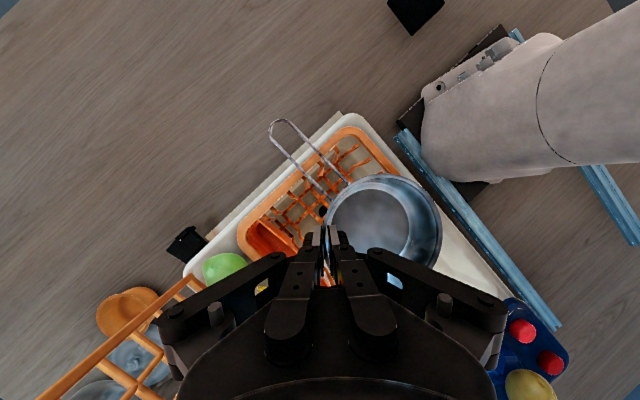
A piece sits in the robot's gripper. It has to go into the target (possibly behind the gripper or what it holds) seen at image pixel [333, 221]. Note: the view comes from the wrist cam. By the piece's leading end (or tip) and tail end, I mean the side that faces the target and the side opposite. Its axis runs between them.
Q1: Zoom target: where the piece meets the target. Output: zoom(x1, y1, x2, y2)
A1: zoom(140, 0, 520, 380)
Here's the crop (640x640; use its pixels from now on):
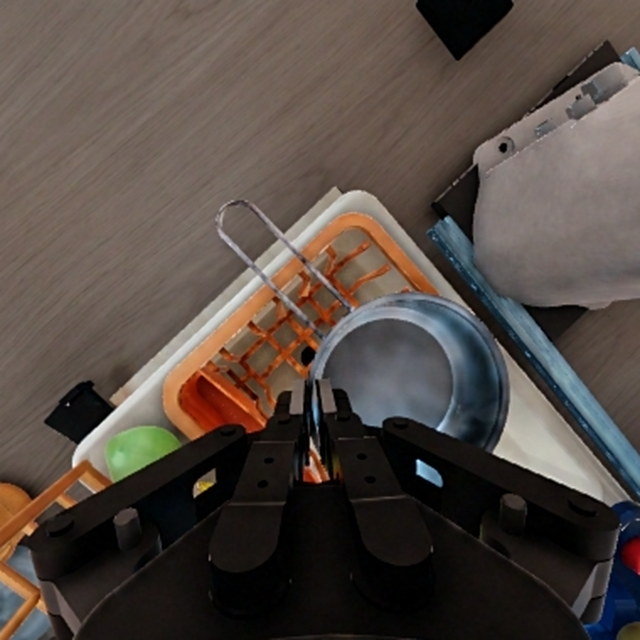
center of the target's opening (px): (326, 373)
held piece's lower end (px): (388, 386)
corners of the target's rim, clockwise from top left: (167, 398), (356, 215), (474, 350), (297, 520)
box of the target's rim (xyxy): [167, 215, 474, 520]
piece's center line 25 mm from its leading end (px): (406, 396)
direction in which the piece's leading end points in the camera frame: [-0.10, -0.05, 0.99]
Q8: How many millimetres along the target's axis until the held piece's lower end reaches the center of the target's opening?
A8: Hard to tell from nearly end-on: about 5 to 25 mm. A look from the side would settle it.
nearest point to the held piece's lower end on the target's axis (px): (329, 376)
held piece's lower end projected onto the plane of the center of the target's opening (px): (382, 382)
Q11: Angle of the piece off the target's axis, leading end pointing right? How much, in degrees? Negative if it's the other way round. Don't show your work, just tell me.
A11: -1
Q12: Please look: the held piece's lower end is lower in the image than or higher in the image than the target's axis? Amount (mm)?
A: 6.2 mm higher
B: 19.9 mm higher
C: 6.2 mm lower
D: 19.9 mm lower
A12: C
